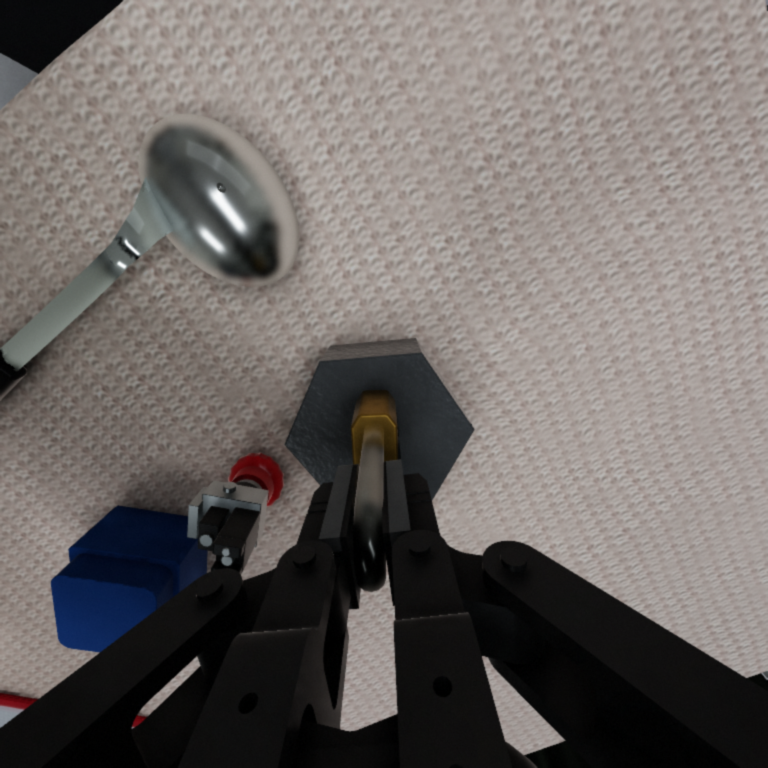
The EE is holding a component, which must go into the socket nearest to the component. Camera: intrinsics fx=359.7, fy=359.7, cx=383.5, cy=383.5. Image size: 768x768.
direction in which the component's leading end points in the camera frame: [0.00, -0.29, 0.96]
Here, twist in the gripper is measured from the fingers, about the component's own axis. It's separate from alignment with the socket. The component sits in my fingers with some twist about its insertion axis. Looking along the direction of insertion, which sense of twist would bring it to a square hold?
Counterclockwise
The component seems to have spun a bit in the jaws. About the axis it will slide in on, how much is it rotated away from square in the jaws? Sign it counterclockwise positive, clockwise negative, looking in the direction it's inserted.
-5°
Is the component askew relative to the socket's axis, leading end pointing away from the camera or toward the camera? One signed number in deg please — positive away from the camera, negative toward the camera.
1
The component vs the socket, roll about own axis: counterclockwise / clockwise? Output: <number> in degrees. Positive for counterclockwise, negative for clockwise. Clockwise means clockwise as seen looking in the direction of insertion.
-3
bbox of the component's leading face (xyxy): [356, 389, 396, 457]
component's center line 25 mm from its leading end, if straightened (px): (375, 449)
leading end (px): (376, 424)
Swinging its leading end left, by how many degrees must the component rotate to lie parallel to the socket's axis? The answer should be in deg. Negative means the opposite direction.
0
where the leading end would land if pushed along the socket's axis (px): (376, 422)
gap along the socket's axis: 2.4 mm
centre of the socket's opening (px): (378, 437)
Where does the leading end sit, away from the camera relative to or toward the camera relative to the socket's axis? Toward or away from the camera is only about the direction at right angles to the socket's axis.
toward
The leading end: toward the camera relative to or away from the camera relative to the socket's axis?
toward
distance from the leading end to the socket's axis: 8.5 mm
